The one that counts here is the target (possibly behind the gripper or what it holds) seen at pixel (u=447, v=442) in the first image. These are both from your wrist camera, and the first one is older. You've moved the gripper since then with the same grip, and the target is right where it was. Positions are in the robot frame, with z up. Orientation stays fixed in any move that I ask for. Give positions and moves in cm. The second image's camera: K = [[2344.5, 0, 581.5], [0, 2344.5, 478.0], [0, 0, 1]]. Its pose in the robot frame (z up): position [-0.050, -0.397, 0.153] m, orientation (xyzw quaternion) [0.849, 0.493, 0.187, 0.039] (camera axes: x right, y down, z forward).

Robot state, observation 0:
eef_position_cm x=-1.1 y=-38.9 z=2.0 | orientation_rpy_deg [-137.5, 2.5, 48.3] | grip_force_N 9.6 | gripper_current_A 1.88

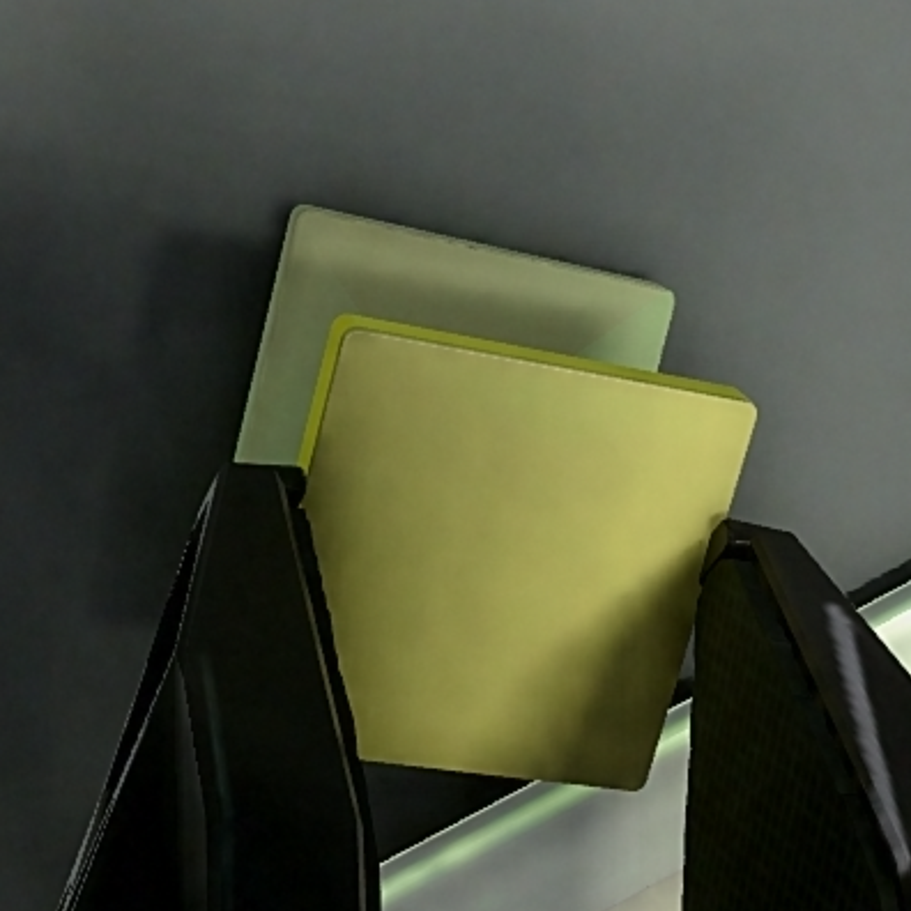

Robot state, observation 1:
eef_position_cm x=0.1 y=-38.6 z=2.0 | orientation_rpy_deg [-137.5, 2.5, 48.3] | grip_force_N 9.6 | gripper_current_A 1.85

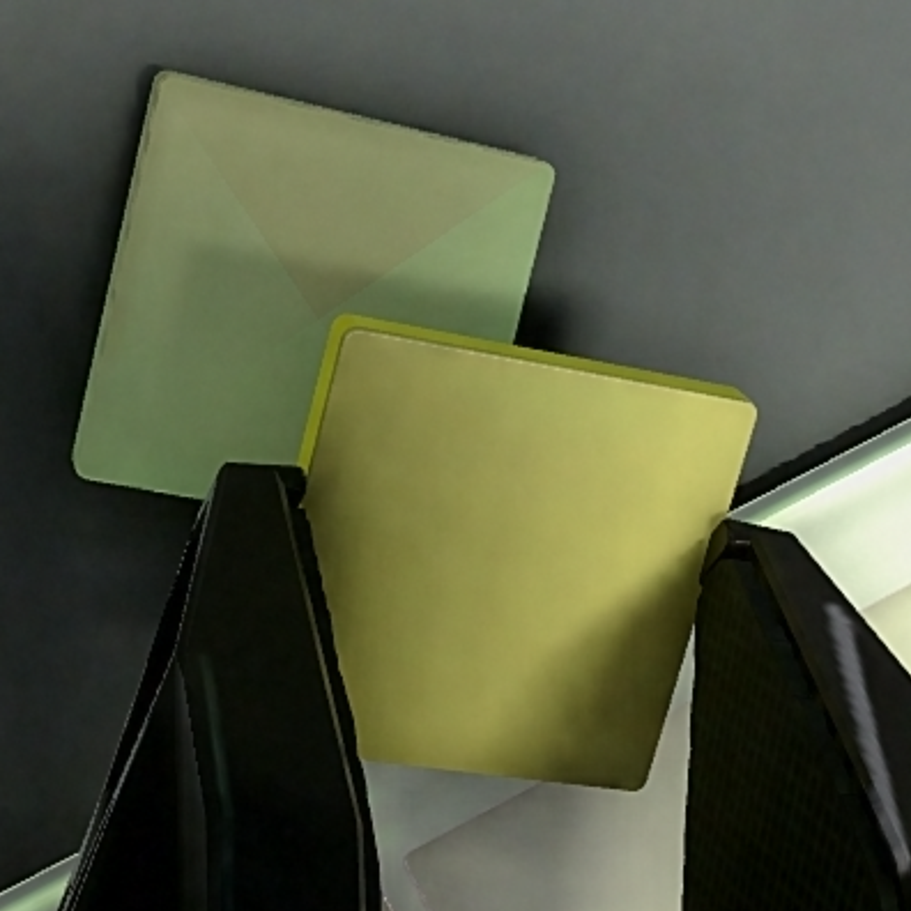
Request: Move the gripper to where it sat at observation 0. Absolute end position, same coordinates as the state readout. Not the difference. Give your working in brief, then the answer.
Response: Now at x=0.1 y=-38.6 z=2.0
Move by x=-1.2 y=-0.3 z=0.0
x: 0.1 - 1.2 = -1.1
y: -38.6 - 0.3 = -38.9
z: 2.0 + 0.0 = 2.0
=> x=-1.1 y=-38.9 z=2.0
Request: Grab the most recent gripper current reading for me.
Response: 1.85 A
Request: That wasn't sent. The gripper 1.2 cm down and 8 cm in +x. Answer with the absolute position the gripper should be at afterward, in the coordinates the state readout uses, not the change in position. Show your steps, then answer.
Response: Now at x=0.1 y=-38.6 z=2.0
Move by x=8.0 y=0.0 z=-1.2
x: 0.1 + 8.0 = 8.1
y: -38.6 + 0.0 = -38.6
z: 2.0 - 1.2 = 0.8
=> x=8.1 y=-38.6 z=0.8
